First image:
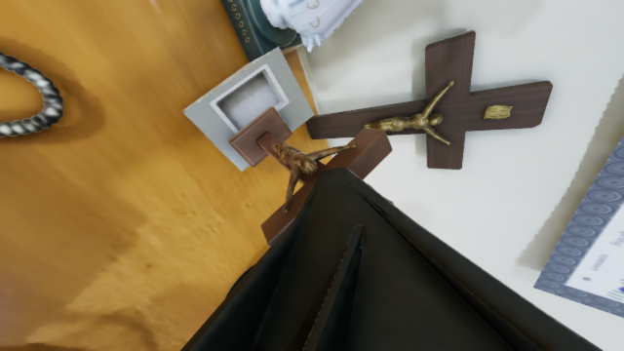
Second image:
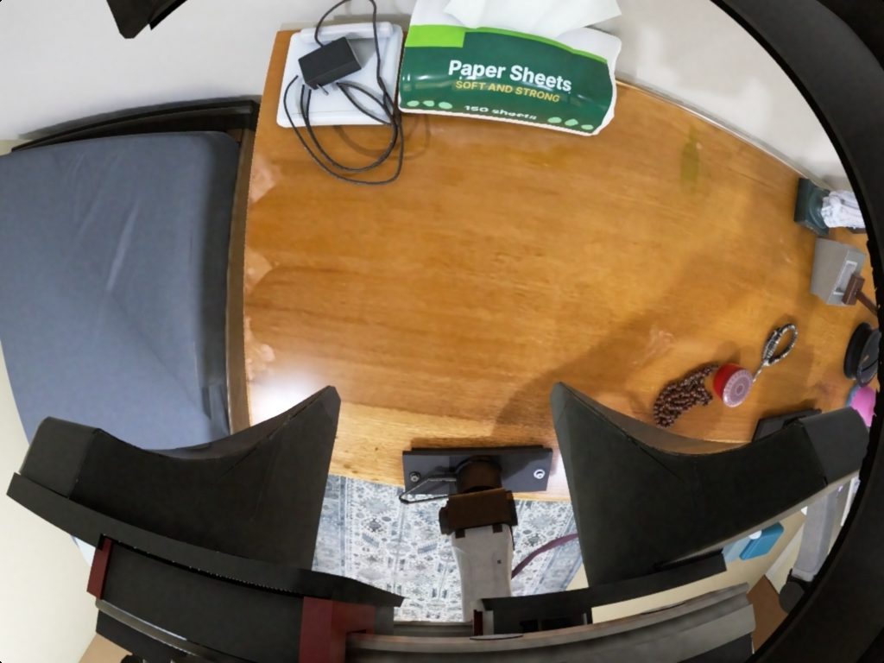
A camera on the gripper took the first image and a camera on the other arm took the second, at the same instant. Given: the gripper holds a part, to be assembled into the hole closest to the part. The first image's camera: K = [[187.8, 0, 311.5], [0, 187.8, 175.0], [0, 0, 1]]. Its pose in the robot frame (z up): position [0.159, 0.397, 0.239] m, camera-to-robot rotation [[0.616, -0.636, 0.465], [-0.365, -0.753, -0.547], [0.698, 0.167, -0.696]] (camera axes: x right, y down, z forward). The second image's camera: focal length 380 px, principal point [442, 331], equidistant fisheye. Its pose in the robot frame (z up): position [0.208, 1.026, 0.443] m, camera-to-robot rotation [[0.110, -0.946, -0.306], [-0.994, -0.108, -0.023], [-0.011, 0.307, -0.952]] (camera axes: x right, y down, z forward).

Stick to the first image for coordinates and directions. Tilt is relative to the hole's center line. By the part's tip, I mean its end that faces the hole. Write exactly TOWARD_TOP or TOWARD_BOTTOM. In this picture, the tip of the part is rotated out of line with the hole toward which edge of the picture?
TOWARD_BOTTOM

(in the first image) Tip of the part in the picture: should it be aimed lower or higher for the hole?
higher

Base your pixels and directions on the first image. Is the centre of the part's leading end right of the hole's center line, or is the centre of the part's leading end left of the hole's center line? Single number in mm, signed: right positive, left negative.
2

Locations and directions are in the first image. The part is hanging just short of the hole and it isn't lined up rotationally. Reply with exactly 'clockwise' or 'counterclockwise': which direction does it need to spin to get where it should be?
clockwise

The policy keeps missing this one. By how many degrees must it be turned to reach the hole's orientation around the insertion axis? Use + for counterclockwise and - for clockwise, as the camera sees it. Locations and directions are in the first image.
-2°

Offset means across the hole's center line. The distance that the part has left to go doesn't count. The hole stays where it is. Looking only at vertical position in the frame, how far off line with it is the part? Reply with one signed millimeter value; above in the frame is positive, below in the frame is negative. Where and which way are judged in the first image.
-32 mm
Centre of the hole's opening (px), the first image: [252, 102]
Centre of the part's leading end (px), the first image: [260, 136]
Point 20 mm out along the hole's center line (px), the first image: [257, 104]
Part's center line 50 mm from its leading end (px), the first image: [273, 144]
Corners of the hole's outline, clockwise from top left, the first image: [214, 103], [264, 68], [285, 102], [241, 135]
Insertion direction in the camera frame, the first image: [-0.46, -0.36, 0.81]
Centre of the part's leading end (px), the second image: [851, 288]
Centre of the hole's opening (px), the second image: [845, 278]
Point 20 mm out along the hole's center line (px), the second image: [852, 284]
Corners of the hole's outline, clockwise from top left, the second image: [846, 262], [855, 264], [844, 293], [834, 291]
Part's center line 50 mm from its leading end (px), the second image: [868, 303]
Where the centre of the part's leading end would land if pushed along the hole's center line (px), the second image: [849, 287]
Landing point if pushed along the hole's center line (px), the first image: [259, 135]

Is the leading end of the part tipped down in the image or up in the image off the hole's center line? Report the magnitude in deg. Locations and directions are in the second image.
Down, 1°
